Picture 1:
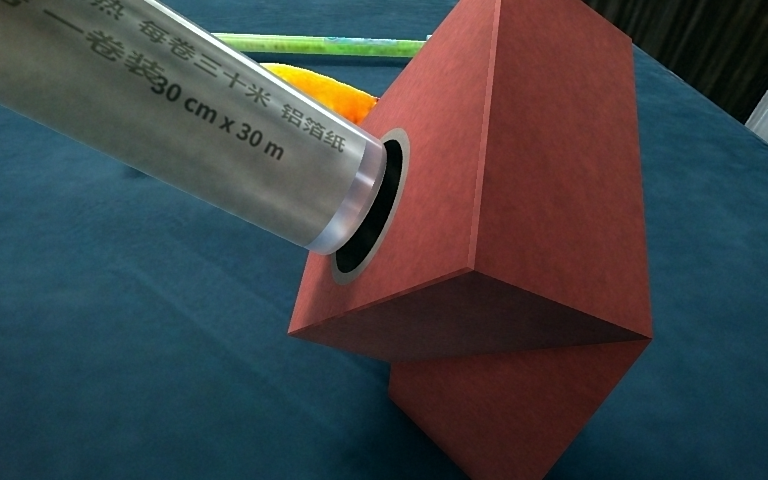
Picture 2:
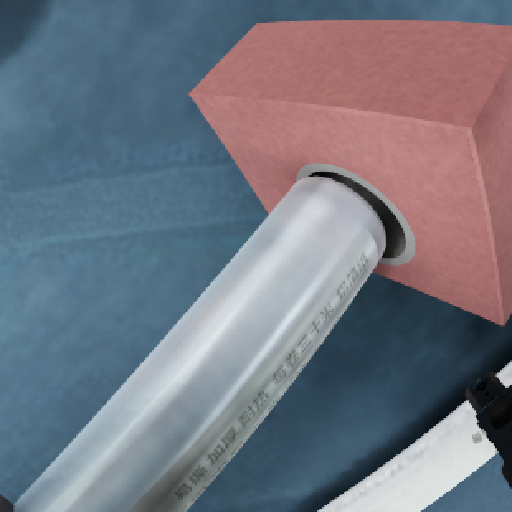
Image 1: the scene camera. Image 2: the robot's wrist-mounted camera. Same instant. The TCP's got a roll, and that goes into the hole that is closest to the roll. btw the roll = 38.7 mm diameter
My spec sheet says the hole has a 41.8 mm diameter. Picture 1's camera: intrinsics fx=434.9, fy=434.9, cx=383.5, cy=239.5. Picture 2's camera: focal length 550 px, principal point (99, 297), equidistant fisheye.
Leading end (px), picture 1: (353, 200)
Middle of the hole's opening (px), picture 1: (365, 205)
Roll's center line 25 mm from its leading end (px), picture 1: (278, 158)
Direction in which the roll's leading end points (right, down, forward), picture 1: [0.82, 0.43, 0.39]
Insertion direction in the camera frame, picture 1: [0.87, 0.33, 0.36]
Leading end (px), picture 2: (340, 216)
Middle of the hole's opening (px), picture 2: (354, 216)
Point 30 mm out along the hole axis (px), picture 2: (305, 282)
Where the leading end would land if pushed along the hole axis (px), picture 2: (345, 210)
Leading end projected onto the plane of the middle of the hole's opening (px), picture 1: (362, 203)
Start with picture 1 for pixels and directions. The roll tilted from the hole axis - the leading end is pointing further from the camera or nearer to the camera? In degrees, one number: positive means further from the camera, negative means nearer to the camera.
1.4
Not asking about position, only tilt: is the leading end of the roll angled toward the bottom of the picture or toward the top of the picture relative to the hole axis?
Down
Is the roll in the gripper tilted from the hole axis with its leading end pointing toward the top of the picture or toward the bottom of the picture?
Down
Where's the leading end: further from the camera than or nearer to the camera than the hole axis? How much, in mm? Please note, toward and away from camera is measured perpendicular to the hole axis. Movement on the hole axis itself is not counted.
4 mm further
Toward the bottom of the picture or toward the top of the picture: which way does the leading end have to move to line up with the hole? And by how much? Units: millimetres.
0 mm
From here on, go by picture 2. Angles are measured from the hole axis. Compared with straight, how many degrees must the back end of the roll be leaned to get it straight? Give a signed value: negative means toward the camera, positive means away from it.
+6.5°
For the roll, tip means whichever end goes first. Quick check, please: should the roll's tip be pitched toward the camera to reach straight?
Yes
